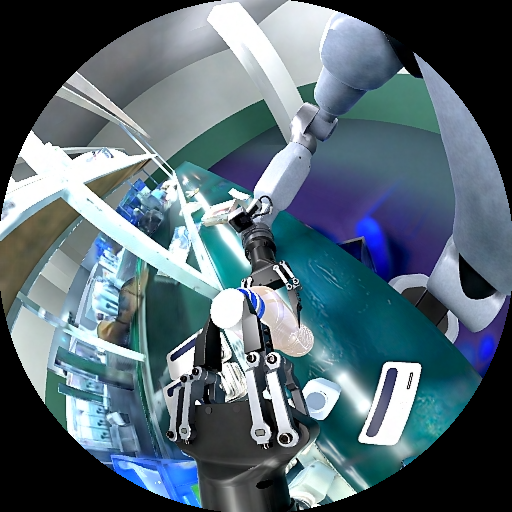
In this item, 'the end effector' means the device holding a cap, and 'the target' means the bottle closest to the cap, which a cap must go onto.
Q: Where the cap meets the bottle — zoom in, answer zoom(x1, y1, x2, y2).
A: zoom(200, 260, 310, 370)
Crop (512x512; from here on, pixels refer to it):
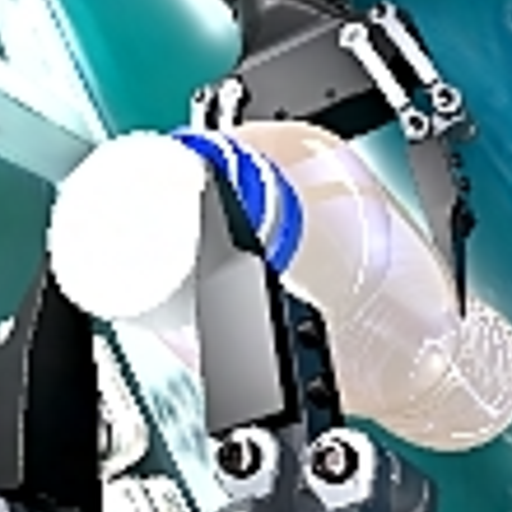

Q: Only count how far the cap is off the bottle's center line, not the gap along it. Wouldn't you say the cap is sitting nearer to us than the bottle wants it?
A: Yes

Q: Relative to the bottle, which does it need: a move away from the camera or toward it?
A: away

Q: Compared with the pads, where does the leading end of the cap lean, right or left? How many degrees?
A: 0°

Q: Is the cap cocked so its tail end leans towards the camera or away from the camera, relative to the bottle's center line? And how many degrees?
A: 3° towards
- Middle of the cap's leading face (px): x=166, y=243
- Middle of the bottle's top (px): x=175, y=191
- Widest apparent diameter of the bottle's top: 143 px
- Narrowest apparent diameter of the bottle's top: 109 px
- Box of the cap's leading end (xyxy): [92, 157, 248, 333]
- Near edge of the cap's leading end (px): x=233, y=287
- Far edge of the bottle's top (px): x=131, y=163
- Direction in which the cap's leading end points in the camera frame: [0.45, 0.51, 0.73]
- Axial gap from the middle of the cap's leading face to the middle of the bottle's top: 0.20 cm
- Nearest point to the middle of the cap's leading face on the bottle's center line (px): x=170, y=187
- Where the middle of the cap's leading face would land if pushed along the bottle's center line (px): x=172, y=246
